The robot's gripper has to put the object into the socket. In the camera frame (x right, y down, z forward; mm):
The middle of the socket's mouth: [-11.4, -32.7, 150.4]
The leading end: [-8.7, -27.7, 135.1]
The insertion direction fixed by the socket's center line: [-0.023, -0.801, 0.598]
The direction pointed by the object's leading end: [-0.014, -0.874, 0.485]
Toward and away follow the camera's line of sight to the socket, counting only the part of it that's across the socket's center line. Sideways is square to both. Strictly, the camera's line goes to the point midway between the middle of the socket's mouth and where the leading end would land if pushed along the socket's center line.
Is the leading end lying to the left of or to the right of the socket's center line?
Right
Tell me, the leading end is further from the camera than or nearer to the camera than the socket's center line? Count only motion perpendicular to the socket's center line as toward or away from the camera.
Nearer
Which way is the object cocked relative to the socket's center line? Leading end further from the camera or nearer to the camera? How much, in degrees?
8 degrees nearer
